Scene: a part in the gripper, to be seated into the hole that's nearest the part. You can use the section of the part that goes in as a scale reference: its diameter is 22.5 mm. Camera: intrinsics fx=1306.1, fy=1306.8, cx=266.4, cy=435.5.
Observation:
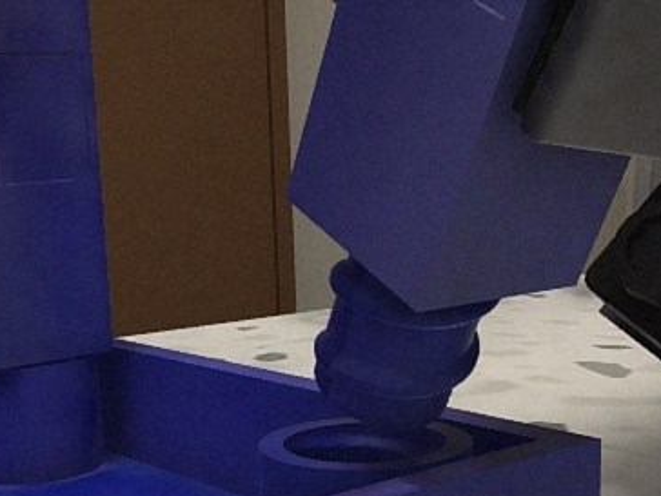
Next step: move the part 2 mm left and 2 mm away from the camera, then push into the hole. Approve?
No. Swing the part's top 17° left and 21° away from the camera, pivoting on its leading end. Then make that move, and slide it straight in.
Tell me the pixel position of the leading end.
[378, 389]
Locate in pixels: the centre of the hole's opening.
[364, 441]
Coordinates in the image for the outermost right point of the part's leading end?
[445, 404]
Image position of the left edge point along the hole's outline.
[282, 443]
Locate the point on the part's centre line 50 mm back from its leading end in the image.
[488, 74]
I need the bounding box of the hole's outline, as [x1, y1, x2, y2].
[283, 422, 447, 462]
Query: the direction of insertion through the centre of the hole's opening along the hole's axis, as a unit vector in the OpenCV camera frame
[0.04, 0.97, 0.24]
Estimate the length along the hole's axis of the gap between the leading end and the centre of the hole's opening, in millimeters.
8 mm
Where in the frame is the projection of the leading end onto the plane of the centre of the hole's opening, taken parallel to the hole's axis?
[380, 444]
